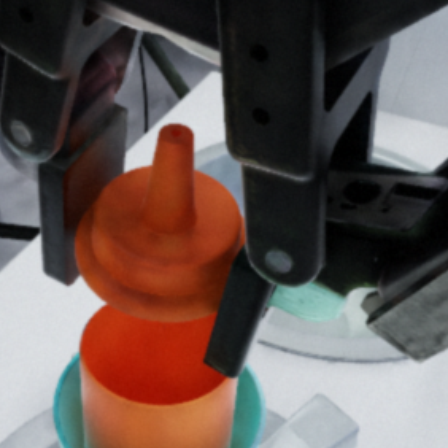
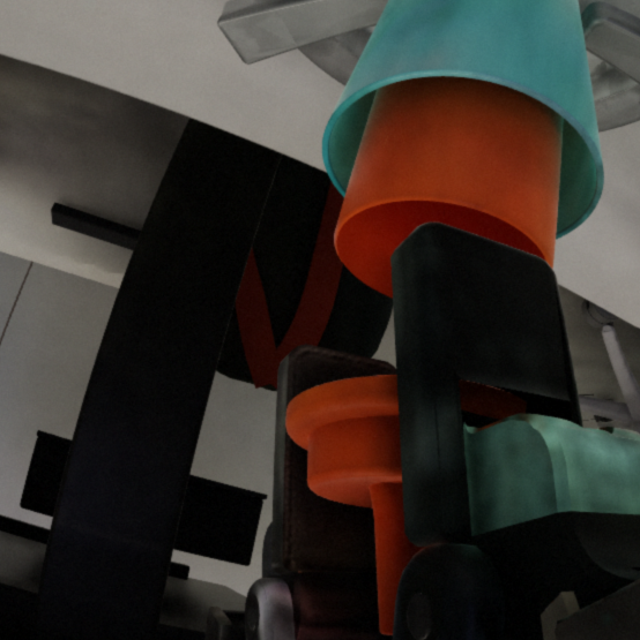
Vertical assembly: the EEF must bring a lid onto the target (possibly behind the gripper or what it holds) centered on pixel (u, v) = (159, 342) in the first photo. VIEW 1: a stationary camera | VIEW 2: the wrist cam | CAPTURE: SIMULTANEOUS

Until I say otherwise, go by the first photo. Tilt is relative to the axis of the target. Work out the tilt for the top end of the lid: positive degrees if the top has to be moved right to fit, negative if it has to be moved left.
-2.4°
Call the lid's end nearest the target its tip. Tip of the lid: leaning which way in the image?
Left
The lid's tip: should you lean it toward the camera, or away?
toward
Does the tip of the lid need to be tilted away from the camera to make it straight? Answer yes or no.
no
